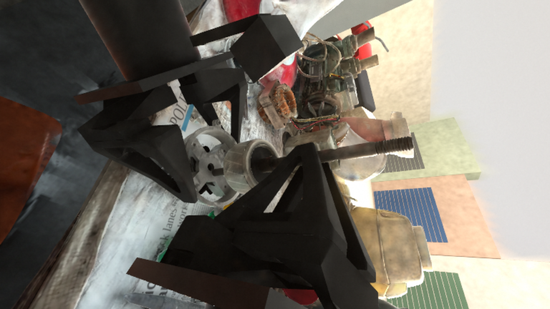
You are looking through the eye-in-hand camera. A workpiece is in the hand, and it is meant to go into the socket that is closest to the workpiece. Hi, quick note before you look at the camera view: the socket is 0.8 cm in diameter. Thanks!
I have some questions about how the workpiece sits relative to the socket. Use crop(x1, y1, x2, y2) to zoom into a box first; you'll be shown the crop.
crop(170, 100, 270, 200)
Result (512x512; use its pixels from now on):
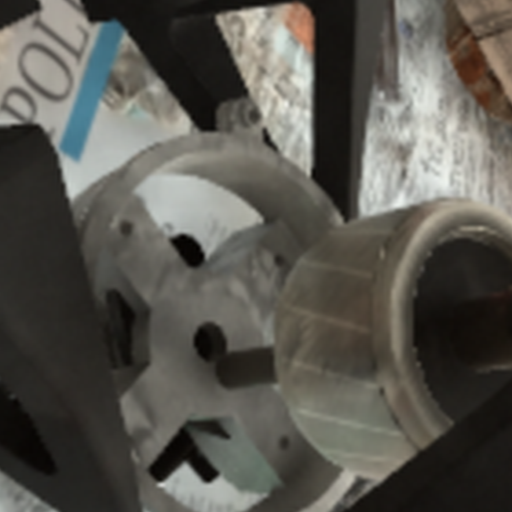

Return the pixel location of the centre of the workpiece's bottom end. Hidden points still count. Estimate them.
(231, 370)

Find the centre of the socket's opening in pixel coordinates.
(210, 342)

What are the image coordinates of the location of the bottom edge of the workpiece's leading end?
(235, 390)

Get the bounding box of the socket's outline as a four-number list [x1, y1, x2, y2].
[194, 322, 226, 362]

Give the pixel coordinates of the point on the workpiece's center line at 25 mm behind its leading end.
(313, 358)

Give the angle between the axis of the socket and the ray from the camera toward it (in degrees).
43 degrees

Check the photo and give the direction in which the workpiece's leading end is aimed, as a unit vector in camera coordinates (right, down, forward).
[-0.78, 0.15, 0.60]

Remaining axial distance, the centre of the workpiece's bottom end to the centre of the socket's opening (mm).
1.9 mm

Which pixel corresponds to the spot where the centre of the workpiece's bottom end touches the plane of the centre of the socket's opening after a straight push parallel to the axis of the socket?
(224, 372)

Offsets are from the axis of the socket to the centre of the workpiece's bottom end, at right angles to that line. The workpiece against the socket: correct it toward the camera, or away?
toward the camera

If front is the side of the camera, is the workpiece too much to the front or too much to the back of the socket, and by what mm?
Too much to the back, 2.4 mm.

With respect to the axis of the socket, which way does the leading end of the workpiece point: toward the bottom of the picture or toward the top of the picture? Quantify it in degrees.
up, 1 degree

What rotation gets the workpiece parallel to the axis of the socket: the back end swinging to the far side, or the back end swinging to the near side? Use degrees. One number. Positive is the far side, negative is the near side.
8

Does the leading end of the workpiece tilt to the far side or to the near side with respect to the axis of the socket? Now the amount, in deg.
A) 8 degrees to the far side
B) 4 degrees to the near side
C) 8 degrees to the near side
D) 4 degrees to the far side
A

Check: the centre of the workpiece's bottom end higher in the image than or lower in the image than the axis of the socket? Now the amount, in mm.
lower, 6.3 mm

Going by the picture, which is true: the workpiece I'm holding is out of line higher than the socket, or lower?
lower
